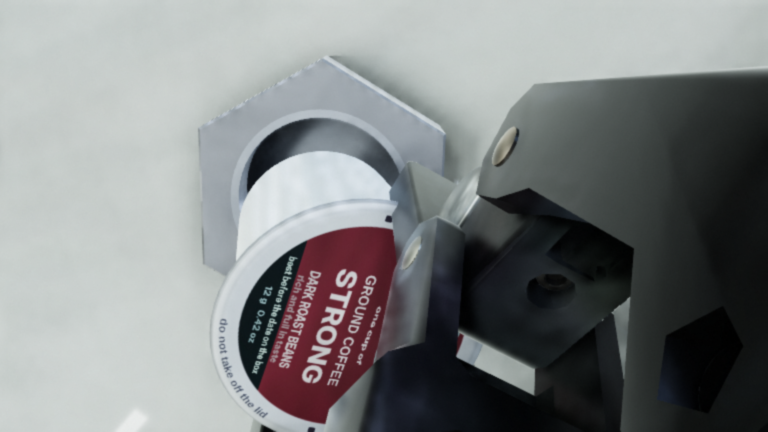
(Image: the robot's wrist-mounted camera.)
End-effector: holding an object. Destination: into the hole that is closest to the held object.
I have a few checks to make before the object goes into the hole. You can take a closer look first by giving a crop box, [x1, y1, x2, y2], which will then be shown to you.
[90, 40, 480, 430]
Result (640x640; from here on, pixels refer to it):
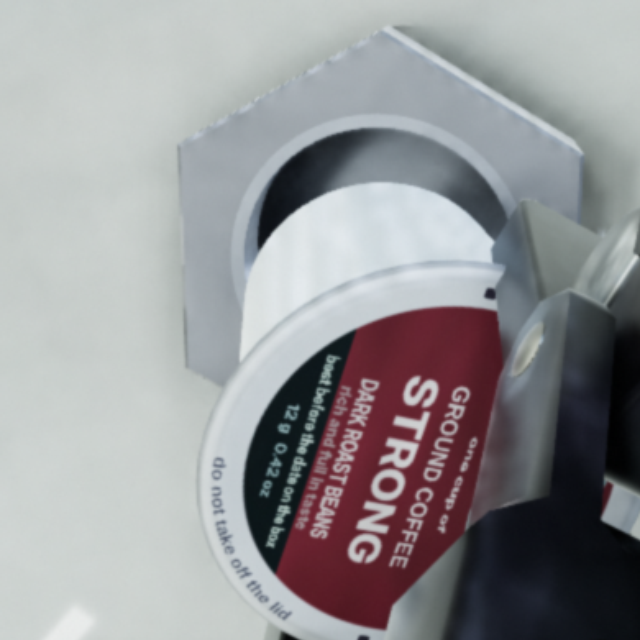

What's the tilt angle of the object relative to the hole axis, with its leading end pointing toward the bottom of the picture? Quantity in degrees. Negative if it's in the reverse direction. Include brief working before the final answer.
Leading end at (375, 301)
30 mm back along its center line: (413, 409)
If it were straight, that would be at (358, 368)
The difference has a component of 44.5 px toward the bottom of the picture
At about 8.12 px/mm, that's 44.5 / 8.12 = 5.5 mm
Its back end leans asin(5.5 / 30) = 11° that way, so its leading end points toward the top of the picture
=> -11

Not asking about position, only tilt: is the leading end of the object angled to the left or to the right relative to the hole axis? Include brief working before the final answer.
Leading end at (375, 301)
30 mm back along its center line: (413, 409)
If it were straight, that would be at (358, 368)
The difference has a component of 53.7 px to the right
At about 8.58 px/mm, that's 53.7 / 8.58 = 6.3 mm
Its back end leans asin(6.3 / 30) = 12° that way, so its leading end points to the left
=> left

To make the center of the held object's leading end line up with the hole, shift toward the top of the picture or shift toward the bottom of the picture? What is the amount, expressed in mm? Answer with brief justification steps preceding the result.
Leading end at (375, 301), hole at (380, 264)
Gap along the axis ≈ 6.6 mm
Pushed straight in, it lands at (378, 289)
Its miss has a component of 24.8 px toward the bottom of the picture
Scale that way ≈ 6.71 px/mm
Offset = 24.8 / 6.71 = 3.7 mm
=> up, 3.7 mm

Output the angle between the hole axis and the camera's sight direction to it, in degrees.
14 degrees

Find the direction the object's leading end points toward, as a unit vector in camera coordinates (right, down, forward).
[-0.23, -0.42, 0.88]

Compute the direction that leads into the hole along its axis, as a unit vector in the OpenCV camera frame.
[-0.02, -0.25, 0.97]

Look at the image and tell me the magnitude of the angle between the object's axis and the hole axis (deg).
16 degrees
